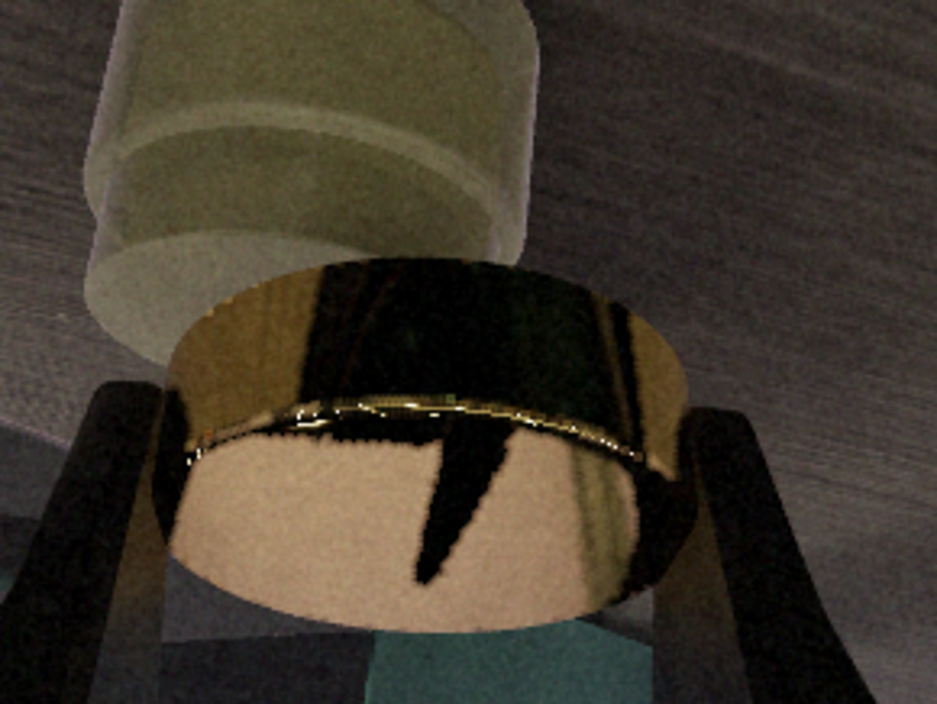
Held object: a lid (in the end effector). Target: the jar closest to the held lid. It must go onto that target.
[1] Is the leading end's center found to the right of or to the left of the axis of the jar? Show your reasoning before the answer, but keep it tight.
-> Leading end at (425, 406), jar at (287, 331)
Gap along the axis ≈ 11.2 mm
Pushed straight on, it lands at (435, 312)
Its miss has a component of 144.1 px to the right
Scale that way ≈ 8.74 px/mm
Offset = 144.1 / 8.74 = 16.5 mm
Answer: Right

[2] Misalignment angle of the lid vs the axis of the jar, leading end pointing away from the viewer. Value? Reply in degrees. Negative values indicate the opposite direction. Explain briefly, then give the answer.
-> If it were straight, the lid would be seen about 70° from end-on
It's seen about 61° from end-on
Its tail end leans 70 - 61 = 9° toward the viewer, so its leading end points away from the viewer
Answer: 9

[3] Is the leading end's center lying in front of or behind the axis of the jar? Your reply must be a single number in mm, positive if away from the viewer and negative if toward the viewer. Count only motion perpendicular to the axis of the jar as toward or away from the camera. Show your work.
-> Leading end at (425, 406), jar at (287, 331)
Gap along the axis ≈ 11.2 mm
Pushed straight on, it lands at (435, 312)
Its miss has a component of 38.3 px toward the viewer
Scale that way ≈ 3.49 px/mm
Offset = 38.3 / 3.49 = 11.0 mm
Answer: -11.0

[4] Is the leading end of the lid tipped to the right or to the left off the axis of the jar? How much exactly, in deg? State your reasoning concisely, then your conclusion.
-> Leading end at (425, 406)
10 mm back along its center line: (422, 490)
If it were straight, that would be at (415, 495)
The difference has a component of 5.3 px to the right
At about 9.61 px/mm, that's 5.3 / 9.61 = 0.6 mm
Its tail end leans asin(0.6 / 10) = 3° that way, so its leading end points to the left
Answer: Left, 3°
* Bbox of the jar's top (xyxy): [83, 236, 490, 403]
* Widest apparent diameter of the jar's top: 413 px
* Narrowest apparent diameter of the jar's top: 159 px
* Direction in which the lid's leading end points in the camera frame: [0.04, -0.85, 0.53]
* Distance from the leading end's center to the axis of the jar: 19.8 mm
